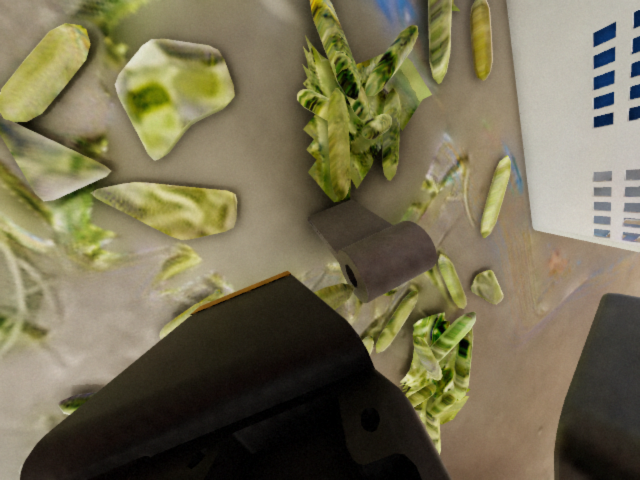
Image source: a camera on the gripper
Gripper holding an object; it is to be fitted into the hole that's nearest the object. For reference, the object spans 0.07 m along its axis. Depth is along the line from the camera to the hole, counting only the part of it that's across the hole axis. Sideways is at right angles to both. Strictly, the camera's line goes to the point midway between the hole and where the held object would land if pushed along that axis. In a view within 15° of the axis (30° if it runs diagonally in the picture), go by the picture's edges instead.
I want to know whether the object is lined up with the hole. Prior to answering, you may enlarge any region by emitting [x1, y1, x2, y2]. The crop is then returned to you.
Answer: [320, 230, 420, 330]
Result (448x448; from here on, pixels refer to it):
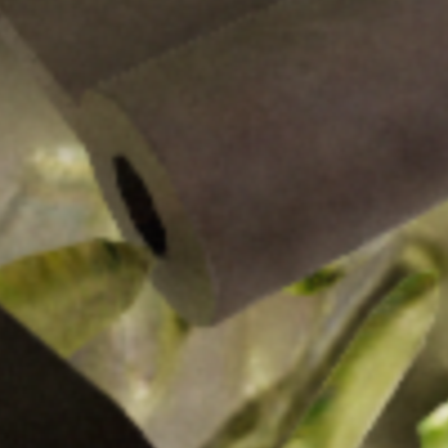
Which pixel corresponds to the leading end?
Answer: (152, 253)
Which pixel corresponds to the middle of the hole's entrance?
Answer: (140, 207)
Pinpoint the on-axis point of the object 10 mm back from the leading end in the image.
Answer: (75, 290)
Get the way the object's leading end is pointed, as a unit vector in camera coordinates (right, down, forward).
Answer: [0.91, -0.40, 0.12]
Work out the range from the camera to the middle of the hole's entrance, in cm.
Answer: 10.4 cm
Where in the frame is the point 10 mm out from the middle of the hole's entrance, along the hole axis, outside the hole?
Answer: (65, 244)
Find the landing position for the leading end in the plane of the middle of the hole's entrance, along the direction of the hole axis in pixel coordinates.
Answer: (160, 249)
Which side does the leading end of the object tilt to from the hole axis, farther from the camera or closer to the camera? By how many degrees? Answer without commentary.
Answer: 5 degrees closer
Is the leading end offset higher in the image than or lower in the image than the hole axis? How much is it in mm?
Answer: 5.4 mm lower
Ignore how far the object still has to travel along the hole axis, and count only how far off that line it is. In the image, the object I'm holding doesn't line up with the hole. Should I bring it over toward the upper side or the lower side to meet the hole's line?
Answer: upper
